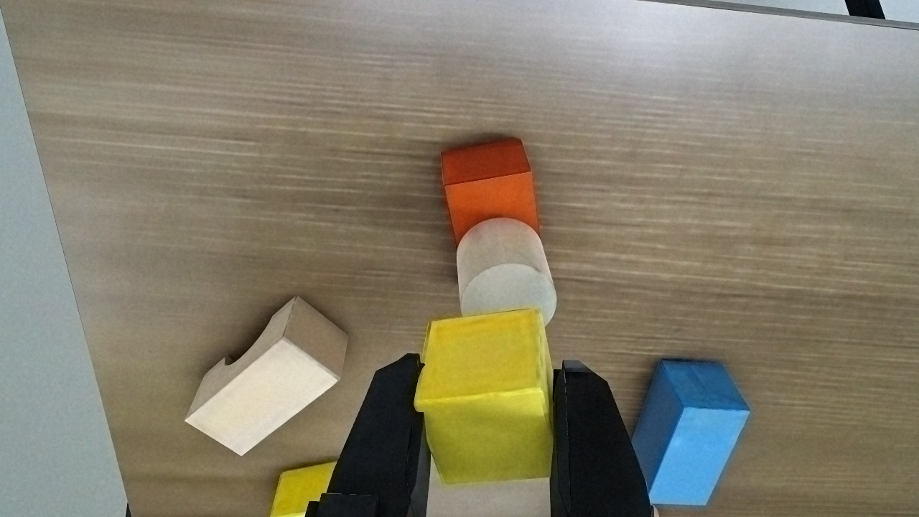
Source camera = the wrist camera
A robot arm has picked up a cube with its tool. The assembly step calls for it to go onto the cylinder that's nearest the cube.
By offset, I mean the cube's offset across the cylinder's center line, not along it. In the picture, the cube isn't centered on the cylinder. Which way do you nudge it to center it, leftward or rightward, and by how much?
Rightward, 6.6 mm
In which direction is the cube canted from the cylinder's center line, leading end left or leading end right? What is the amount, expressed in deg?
7° right
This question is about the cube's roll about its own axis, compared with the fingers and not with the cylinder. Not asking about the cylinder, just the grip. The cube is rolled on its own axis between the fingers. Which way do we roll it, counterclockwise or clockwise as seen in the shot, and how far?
Clockwise, 11°
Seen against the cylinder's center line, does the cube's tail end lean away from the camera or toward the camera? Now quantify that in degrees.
1° away
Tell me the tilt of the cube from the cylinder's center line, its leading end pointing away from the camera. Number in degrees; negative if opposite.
-1
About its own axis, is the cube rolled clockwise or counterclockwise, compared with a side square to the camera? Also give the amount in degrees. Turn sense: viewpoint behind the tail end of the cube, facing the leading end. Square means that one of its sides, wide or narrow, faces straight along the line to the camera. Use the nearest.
13° counterclockwise
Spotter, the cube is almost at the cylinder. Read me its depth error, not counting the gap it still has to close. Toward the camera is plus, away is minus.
+3.9 mm
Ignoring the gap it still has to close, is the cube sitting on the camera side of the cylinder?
Yes
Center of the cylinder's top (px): (509, 305)
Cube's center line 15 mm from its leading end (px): (491, 396)
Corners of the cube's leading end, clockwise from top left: (427, 319), (540, 305), (556, 389), (452, 400)
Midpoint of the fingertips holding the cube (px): (492, 379)
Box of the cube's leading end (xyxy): [427, 305, 556, 400]
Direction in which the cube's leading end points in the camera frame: [0.08, -0.54, 0.84]
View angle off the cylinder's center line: 36°
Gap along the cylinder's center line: 26.7 mm
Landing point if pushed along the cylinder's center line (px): (485, 298)
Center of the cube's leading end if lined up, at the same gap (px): (520, 362)
